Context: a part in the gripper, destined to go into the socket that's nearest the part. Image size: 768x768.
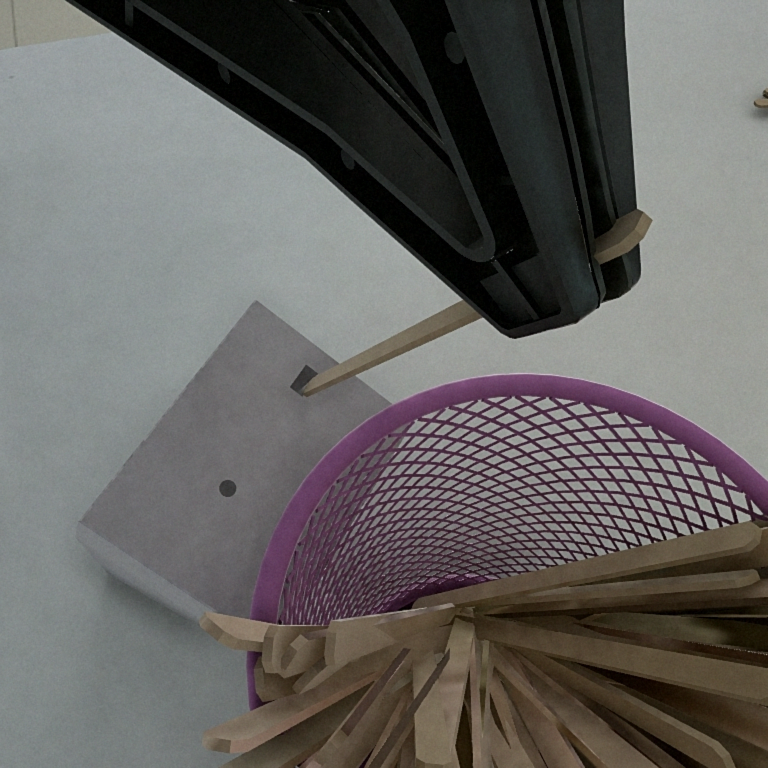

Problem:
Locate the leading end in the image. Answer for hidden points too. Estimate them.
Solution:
(307, 388)

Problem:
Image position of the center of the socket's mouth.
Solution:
(304, 380)

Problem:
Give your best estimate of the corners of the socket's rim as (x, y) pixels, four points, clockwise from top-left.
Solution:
(306, 364), (318, 373), (302, 396), (289, 387)

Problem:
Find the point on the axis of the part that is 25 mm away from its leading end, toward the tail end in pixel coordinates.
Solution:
(345, 370)

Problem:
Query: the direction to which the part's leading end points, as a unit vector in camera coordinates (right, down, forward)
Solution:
[-0.39, 0.15, 0.91]

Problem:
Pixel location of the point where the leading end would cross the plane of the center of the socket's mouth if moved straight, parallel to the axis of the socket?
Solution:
(304, 390)

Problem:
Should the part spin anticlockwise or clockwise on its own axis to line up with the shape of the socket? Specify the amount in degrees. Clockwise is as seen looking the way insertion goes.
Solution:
2.2° clockwise

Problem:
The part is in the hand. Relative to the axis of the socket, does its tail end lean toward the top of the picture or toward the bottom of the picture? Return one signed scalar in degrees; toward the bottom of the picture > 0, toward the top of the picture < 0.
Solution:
5.9

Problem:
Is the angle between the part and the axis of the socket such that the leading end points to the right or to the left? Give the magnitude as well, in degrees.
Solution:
0.5° left

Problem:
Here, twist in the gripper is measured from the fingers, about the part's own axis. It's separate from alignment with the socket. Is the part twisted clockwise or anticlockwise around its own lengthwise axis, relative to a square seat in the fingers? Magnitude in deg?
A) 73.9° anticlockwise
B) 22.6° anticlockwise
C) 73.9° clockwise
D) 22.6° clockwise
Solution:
B

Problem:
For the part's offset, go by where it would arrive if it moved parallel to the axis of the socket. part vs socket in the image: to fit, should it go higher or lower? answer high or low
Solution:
high

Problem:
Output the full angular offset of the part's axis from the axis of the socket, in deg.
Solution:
5.9
